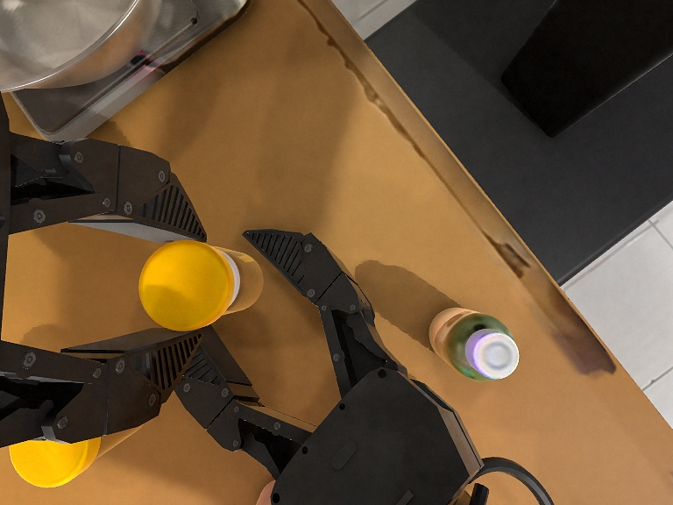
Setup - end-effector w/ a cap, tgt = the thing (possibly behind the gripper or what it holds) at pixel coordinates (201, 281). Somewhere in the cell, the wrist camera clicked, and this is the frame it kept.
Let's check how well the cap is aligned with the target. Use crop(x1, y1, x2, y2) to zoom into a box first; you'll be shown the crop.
crop(120, 220, 250, 350)
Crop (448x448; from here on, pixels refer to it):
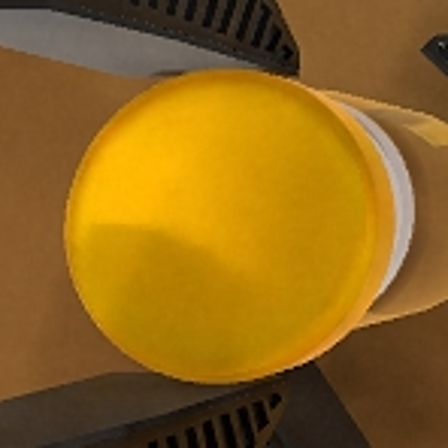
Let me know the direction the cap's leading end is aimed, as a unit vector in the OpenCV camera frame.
[0.01, 0.09, 1.00]
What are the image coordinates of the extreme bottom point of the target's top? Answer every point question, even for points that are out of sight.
(279, 335)
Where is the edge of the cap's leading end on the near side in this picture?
(398, 222)
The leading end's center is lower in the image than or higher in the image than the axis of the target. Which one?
lower
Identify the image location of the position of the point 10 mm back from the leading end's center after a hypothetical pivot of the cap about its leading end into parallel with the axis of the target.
(220, 225)
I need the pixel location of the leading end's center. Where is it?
(249, 224)
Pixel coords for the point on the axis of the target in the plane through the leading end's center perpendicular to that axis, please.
(246, 212)
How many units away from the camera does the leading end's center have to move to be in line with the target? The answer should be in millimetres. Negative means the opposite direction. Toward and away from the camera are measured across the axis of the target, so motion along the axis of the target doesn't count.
0
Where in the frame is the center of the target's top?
(280, 212)
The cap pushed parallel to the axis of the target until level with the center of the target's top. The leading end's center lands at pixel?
(283, 223)
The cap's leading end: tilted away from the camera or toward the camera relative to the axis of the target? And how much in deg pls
away, 2 degrees
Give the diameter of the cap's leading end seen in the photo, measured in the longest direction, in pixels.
304 px
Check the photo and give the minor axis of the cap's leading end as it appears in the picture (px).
291 px
